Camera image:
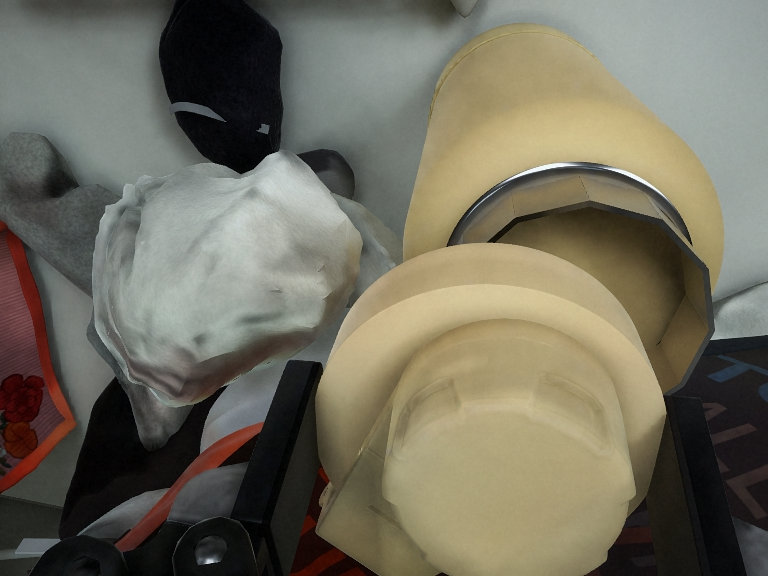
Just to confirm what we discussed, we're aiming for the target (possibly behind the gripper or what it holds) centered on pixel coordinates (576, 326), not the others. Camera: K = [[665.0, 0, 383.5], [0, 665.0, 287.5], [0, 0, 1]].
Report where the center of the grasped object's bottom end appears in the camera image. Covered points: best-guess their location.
(483, 384)

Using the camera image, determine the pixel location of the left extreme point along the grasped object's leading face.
(335, 399)

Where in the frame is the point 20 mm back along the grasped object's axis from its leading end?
(482, 442)

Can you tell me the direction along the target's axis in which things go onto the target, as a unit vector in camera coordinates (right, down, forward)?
[0.12, -0.45, 0.89]

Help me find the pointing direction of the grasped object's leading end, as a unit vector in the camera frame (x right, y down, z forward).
[0.14, -0.45, 0.89]

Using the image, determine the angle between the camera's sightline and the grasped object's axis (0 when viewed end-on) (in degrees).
35

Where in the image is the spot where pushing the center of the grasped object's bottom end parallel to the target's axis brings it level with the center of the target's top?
(482, 344)

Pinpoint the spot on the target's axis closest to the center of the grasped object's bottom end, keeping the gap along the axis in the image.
(587, 365)

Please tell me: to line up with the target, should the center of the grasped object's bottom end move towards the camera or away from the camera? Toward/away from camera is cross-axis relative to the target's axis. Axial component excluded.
Towards

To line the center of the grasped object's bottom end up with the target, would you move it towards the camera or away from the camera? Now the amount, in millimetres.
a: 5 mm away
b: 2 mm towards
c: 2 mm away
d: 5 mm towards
b

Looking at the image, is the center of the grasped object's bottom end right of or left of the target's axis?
Left

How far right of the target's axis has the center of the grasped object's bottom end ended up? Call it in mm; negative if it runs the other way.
-23
